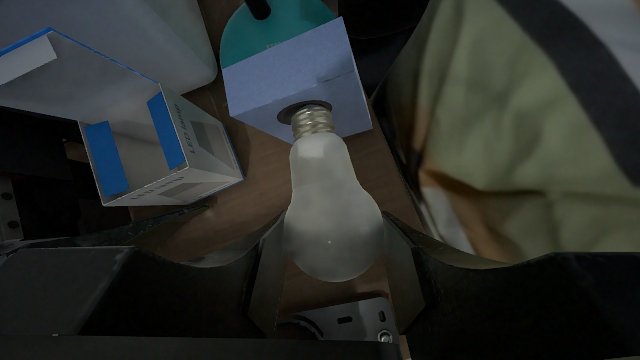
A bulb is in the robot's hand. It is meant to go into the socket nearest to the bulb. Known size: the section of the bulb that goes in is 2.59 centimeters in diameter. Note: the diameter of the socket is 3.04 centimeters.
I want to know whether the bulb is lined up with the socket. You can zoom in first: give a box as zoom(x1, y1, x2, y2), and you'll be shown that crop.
zoom(180, 0, 410, 230)
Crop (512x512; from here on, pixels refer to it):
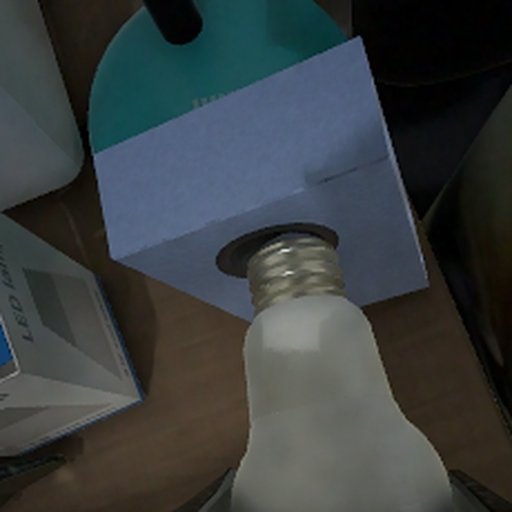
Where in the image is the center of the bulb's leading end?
(287, 239)
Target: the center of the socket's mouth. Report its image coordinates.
(277, 253)
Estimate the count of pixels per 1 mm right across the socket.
3.3
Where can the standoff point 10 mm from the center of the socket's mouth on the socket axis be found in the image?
(284, 284)
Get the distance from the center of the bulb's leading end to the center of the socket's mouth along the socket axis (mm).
1.9 mm
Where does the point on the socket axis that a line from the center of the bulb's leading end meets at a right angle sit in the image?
(279, 259)
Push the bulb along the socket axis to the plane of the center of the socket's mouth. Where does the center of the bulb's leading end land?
(285, 233)
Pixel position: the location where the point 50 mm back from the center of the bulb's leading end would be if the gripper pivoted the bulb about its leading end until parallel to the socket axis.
(324, 414)
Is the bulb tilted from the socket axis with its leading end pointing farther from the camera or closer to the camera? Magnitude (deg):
farther, 1°
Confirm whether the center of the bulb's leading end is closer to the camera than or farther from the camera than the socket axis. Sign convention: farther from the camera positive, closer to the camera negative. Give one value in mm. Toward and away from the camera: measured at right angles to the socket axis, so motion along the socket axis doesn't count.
-12.7
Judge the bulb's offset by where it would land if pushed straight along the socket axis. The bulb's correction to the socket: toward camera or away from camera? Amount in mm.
Away from camera, 12.7 mm.
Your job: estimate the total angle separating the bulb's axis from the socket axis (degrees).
1°
